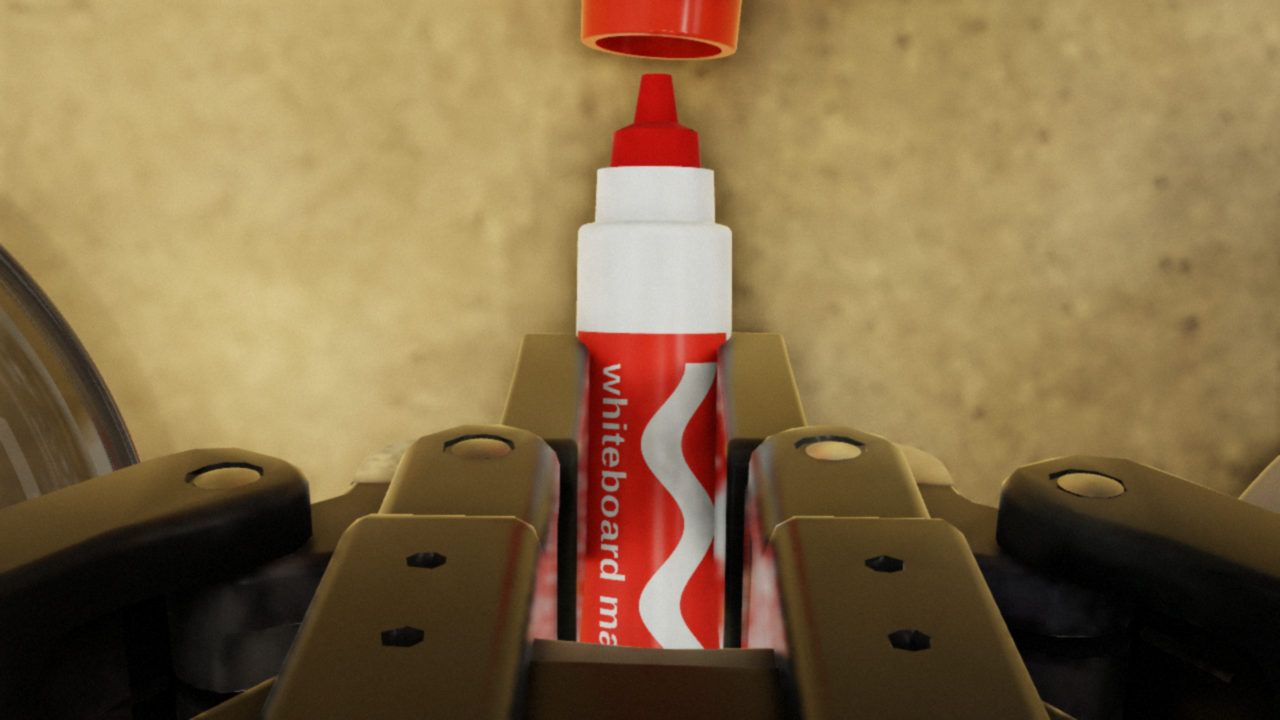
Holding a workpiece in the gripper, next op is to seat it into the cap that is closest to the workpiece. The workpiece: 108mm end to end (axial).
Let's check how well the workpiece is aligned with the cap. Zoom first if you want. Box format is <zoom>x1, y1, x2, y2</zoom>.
<zoom>400, 0, 800, 400</zoom>
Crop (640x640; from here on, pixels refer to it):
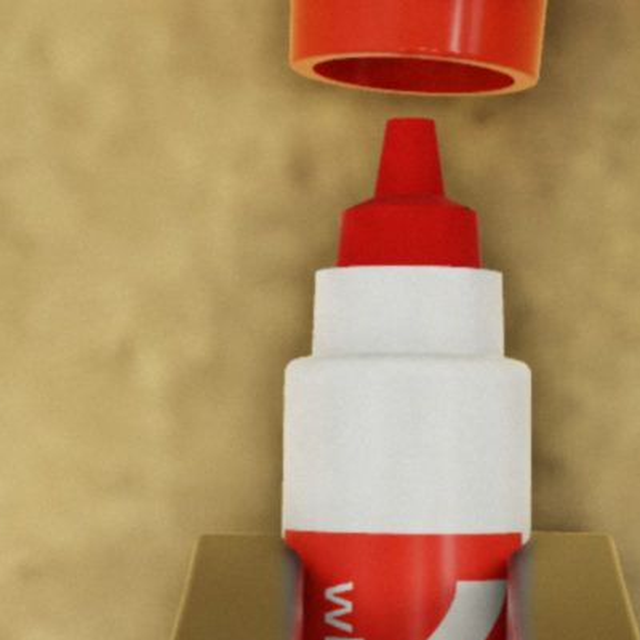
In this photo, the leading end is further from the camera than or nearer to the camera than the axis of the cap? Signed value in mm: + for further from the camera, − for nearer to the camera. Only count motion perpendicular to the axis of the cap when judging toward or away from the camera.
1
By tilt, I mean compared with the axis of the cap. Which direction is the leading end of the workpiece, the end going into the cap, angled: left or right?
left
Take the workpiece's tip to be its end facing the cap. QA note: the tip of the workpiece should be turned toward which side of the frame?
Right
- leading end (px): (410, 121)
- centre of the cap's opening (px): (413, 75)
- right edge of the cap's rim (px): (515, 82)
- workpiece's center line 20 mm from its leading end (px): (407, 424)
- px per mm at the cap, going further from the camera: 2.5
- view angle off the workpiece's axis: 82°
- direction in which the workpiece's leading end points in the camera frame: [0.01, -1.00, -0.05]
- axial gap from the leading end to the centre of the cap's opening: 3 mm
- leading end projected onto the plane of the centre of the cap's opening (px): (413, 76)
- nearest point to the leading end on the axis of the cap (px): (410, 120)
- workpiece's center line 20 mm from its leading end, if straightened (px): (390, 424)
